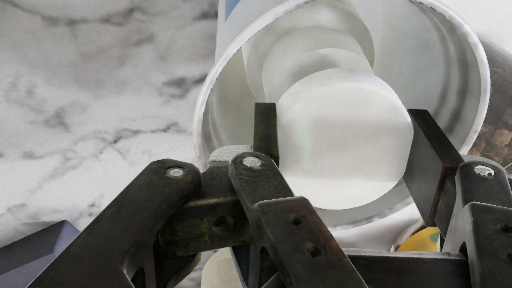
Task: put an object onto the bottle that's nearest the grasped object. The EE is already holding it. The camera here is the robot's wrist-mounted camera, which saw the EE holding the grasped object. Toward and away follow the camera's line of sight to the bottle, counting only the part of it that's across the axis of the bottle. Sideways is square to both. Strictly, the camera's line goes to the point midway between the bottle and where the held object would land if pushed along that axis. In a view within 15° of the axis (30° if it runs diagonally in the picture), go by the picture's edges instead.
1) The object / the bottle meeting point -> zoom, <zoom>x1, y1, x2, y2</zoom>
<zoom>260, 10, 480, 230</zoom>
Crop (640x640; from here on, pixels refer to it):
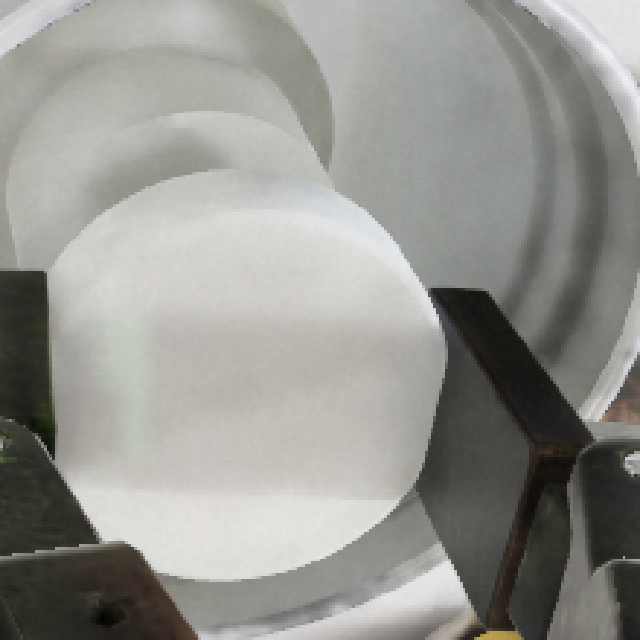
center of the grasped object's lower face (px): (221, 357)
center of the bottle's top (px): (181, 256)
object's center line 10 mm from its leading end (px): (235, 397)
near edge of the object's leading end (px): (155, 181)
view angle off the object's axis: 28.4 degrees
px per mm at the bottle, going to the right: 8.1
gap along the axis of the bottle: 17.5 mm
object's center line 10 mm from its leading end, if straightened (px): (241, 411)
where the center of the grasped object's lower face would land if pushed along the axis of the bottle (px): (189, 273)
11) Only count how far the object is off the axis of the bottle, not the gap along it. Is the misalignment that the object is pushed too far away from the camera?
Yes
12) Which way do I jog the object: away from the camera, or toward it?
toward
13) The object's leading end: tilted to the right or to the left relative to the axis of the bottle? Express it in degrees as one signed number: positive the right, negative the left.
0.5
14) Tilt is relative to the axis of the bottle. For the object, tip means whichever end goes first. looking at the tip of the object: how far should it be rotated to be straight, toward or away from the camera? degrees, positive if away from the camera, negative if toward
-12.0°
